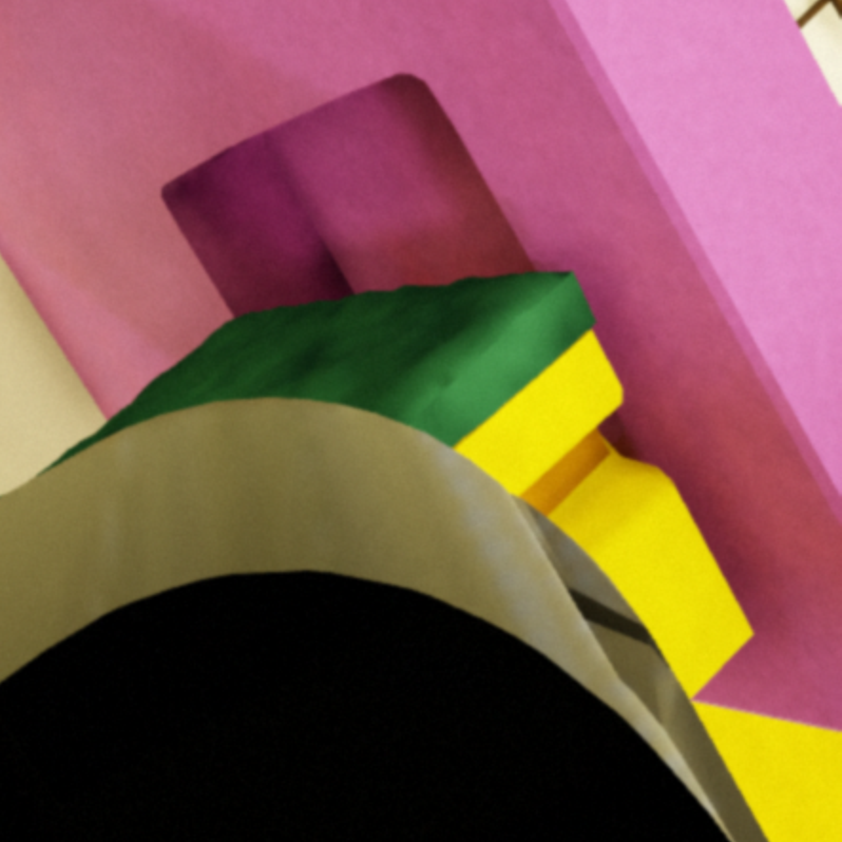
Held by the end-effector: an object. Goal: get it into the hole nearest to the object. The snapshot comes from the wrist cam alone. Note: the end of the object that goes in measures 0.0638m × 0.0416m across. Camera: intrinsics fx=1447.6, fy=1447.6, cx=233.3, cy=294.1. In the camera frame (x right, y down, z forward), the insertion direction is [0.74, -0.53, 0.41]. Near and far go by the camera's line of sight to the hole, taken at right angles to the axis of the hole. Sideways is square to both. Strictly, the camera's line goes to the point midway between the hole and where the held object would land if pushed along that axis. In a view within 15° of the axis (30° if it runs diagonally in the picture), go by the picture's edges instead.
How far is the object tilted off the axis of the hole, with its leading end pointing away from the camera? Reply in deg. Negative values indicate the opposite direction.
-0.3

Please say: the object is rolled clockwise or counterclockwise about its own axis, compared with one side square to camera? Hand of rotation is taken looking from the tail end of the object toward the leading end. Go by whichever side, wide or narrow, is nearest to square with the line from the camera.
clockwise

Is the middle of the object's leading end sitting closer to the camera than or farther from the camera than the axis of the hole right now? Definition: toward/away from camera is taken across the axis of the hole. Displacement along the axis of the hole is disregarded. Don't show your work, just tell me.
closer

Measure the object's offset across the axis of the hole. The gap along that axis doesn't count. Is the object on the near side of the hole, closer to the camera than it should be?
Yes

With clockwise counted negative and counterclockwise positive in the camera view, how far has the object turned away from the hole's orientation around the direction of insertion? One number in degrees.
-2.4°

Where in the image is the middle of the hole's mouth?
[355, 292]

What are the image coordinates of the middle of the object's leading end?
[470, 436]

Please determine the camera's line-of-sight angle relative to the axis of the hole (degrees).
61.6 deg

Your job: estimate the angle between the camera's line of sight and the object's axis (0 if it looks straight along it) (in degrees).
62.0 deg

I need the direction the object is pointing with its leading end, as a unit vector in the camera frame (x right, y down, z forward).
[0.74, -0.53, 0.41]

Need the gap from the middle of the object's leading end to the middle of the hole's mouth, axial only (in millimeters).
2 mm

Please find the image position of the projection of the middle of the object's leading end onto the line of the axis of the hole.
[340, 303]

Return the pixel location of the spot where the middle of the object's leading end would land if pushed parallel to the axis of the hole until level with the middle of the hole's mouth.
[485, 424]
